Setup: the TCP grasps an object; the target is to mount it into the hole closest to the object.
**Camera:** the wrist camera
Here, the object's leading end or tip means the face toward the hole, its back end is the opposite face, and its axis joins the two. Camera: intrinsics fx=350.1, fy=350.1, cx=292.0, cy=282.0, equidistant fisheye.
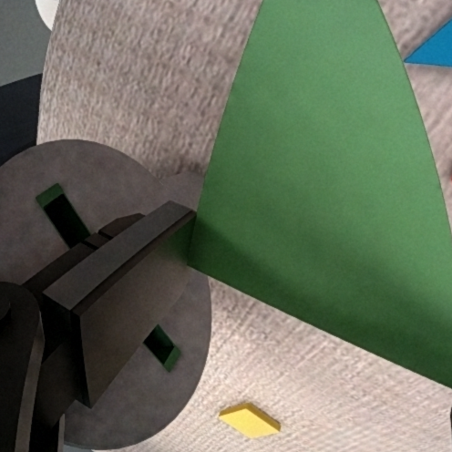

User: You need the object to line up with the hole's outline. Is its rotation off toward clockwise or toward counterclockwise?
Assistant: It's off toward clockwise.
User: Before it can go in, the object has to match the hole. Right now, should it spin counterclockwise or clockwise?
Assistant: counterclockwise
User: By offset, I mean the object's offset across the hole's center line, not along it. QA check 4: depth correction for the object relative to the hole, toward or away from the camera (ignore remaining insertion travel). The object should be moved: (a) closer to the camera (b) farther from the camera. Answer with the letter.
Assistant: b
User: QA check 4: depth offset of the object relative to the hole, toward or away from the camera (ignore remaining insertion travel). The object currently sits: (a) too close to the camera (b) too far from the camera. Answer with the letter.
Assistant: a
